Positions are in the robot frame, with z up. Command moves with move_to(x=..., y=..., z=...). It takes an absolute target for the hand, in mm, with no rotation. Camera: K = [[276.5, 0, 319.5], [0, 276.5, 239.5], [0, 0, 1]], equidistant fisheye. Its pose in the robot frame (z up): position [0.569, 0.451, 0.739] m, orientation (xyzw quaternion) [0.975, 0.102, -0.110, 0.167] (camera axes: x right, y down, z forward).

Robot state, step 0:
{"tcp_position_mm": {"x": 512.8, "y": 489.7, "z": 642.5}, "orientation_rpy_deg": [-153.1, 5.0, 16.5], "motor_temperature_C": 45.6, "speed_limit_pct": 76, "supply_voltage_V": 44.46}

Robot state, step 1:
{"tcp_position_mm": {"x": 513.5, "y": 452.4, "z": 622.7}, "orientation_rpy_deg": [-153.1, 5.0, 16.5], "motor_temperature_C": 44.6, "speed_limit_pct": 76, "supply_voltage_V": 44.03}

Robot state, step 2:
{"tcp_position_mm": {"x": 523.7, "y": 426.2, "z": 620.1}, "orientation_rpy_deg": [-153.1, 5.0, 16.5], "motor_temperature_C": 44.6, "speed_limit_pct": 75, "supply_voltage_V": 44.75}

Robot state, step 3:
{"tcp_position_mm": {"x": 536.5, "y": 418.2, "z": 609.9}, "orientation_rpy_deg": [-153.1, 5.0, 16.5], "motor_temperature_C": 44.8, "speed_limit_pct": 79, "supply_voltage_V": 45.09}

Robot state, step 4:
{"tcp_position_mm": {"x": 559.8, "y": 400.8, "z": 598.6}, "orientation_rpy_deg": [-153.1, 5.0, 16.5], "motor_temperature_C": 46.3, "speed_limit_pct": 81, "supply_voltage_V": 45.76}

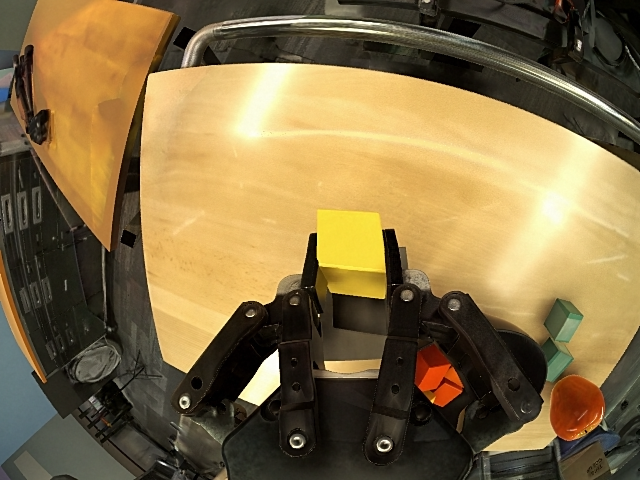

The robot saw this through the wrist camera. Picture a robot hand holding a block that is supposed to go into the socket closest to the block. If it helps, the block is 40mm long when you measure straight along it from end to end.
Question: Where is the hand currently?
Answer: {"x": 559.8, "y": 400.8, "z": 598.6}

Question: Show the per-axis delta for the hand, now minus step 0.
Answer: {"x": 47.0, "y": -88.9, "z": -43.9}
